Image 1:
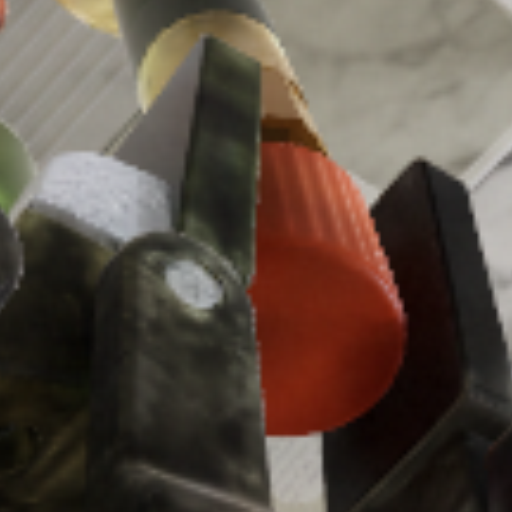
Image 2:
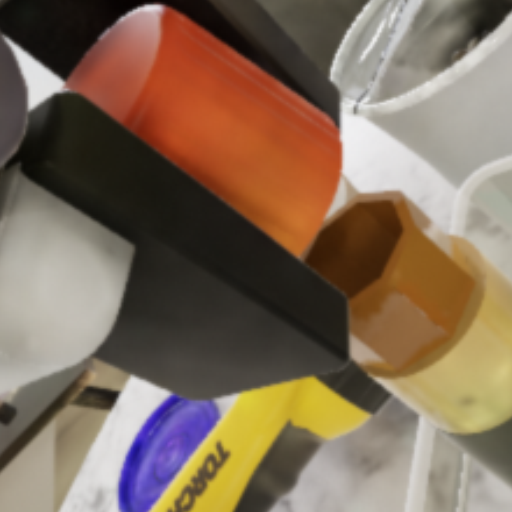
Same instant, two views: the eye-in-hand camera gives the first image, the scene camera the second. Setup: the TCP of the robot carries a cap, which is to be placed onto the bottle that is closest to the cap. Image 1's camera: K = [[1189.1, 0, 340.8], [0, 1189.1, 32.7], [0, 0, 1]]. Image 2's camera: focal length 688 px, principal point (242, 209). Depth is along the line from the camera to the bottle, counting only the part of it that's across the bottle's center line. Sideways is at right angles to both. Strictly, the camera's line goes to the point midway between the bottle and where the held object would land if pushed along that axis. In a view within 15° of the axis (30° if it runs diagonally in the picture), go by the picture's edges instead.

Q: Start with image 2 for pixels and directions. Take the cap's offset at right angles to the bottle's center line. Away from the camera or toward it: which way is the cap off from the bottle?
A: toward
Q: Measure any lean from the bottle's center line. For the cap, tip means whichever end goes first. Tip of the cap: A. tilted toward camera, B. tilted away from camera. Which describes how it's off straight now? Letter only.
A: B
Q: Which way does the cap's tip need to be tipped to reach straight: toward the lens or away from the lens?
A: Toward the lens, by 8°.
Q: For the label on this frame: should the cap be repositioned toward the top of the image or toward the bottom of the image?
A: Top
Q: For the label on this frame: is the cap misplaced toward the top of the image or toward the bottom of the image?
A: Bottom
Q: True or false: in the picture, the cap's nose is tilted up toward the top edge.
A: True
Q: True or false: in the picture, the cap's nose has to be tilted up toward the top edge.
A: False
